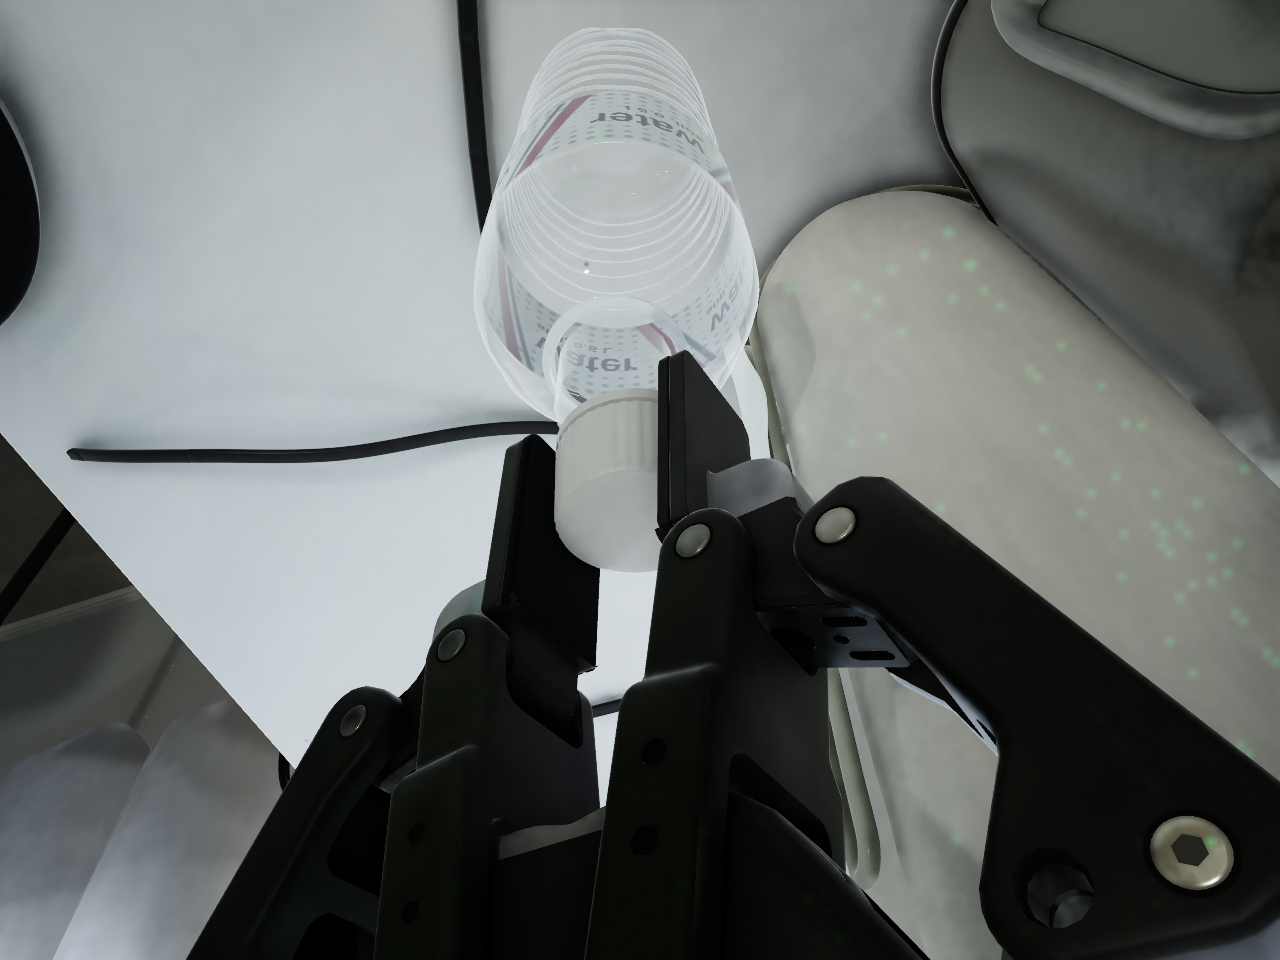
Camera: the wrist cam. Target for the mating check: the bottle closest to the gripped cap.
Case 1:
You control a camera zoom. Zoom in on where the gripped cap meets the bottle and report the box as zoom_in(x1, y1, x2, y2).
zoom_in(450, 220, 760, 530)
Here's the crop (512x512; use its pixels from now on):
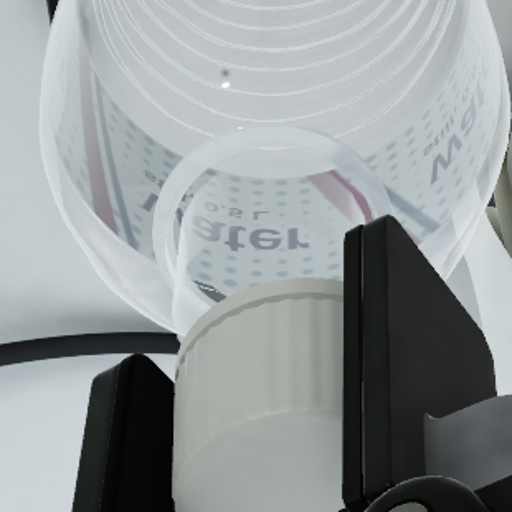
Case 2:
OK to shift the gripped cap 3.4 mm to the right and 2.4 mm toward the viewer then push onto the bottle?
No. That move goes the wrong way. Tilt the gripped cap's back end 11 deg toward the viewer, pivoting on its leading end. Move the gripped cap 3.4 mm to the left and 2.4 mm toward the viewer. Then guide it straight on.
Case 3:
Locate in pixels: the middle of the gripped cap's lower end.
(305, 375)
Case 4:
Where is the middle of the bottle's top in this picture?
(272, 313)
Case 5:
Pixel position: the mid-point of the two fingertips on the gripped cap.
(293, 356)
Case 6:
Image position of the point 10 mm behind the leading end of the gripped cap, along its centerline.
(307, 444)
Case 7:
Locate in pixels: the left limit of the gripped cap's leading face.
(175, 378)
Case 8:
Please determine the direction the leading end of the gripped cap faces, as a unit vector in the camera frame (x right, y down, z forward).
[-0.03, -0.73, 0.69]
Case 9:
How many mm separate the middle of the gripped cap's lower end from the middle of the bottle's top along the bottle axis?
8.7 mm
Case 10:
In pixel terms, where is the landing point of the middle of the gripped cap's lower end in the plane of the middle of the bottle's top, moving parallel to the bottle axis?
(303, 331)
